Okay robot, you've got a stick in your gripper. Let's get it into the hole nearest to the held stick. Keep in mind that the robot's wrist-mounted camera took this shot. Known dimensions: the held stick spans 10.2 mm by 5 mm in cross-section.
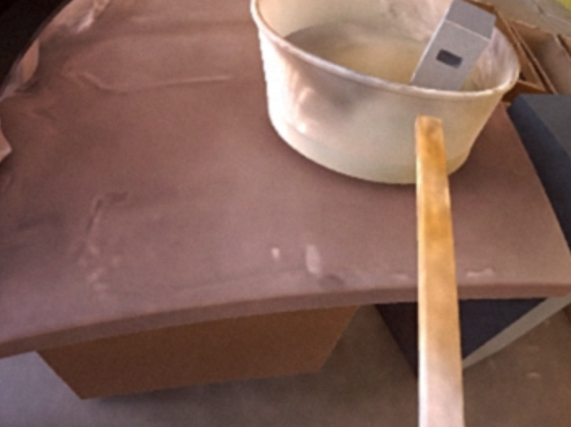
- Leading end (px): [428, 120]
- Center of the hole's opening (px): [449, 59]
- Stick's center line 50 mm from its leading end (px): [433, 193]
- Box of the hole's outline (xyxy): [434, 48, 464, 69]
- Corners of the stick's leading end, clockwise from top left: [418, 112], [442, 119], [438, 128], [414, 122]
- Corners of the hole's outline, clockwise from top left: [440, 48], [464, 59], [458, 69], [434, 59]
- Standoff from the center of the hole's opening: 57.7 mm
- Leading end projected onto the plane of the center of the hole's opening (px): [450, 59]
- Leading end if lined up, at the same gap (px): [428, 120]
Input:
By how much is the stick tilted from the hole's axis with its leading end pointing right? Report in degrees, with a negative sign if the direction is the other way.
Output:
-10
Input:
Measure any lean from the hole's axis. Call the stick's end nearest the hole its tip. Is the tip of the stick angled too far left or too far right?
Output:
Too far left
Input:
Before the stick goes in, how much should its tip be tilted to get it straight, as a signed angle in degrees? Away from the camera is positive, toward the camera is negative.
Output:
-8°
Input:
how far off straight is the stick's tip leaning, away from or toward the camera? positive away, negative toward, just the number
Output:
+8°
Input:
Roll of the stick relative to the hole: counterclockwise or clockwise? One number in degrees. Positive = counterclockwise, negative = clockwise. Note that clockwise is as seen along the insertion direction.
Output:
4
